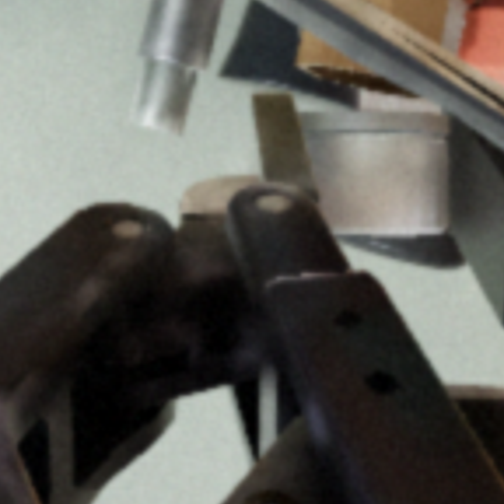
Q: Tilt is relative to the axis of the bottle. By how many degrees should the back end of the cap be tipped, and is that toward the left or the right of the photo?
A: 13°, toward the left.
